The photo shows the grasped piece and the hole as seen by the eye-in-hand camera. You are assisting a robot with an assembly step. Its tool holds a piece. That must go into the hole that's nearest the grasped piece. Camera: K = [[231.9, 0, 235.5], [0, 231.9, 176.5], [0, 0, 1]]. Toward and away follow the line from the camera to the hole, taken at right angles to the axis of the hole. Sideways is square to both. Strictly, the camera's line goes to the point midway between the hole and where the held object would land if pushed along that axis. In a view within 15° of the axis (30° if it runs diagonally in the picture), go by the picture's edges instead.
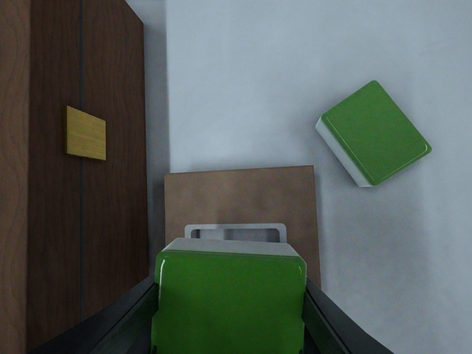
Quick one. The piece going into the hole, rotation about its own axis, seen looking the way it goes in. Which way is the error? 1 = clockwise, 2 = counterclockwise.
1
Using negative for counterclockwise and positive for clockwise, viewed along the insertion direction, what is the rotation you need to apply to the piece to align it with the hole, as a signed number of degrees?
-5°
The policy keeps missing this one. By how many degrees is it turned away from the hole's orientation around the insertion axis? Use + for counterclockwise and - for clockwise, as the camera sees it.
-5°
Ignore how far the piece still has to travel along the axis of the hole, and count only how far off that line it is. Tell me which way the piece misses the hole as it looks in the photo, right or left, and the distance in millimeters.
Right, 3.0 millimeters
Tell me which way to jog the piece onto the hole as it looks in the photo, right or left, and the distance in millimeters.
Left, 3.0 millimeters
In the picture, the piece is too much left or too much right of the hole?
Too much right
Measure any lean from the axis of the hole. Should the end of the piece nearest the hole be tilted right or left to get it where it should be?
right
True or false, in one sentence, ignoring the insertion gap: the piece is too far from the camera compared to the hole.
False, it is not too far from the camera.
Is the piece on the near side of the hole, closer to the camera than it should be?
Yes
